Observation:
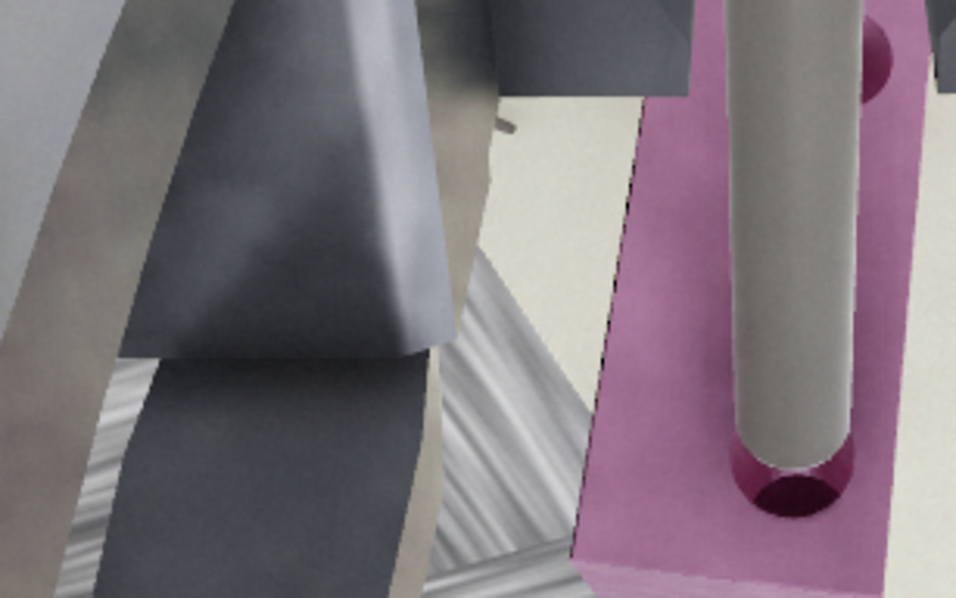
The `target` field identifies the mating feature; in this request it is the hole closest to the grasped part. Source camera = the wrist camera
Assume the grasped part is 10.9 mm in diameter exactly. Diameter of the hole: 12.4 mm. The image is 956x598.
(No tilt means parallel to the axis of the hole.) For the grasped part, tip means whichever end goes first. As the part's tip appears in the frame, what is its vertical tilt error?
Tip tilted down

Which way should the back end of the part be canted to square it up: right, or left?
It should be canted left.

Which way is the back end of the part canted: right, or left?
It's canted right.

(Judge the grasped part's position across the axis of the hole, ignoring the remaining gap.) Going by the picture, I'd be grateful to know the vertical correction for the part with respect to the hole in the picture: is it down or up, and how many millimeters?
Down, 1 mm

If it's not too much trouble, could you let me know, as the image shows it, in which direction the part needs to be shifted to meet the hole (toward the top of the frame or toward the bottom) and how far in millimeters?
Toward the bottom of the frame, 1 mm

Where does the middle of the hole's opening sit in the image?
x=792, y=453

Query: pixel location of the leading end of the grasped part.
x=792, y=432

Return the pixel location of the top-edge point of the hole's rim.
x=790, y=391

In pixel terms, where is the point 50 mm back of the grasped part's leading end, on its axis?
x=793, y=24

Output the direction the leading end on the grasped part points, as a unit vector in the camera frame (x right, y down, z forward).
[0.03, 0.80, 0.61]

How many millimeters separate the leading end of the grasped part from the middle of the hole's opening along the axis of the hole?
Can't tell exactly from nearly end-on: probably 0 to 18 mm. A side view would settle it.

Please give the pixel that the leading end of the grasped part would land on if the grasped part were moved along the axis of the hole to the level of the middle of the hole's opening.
x=793, y=447
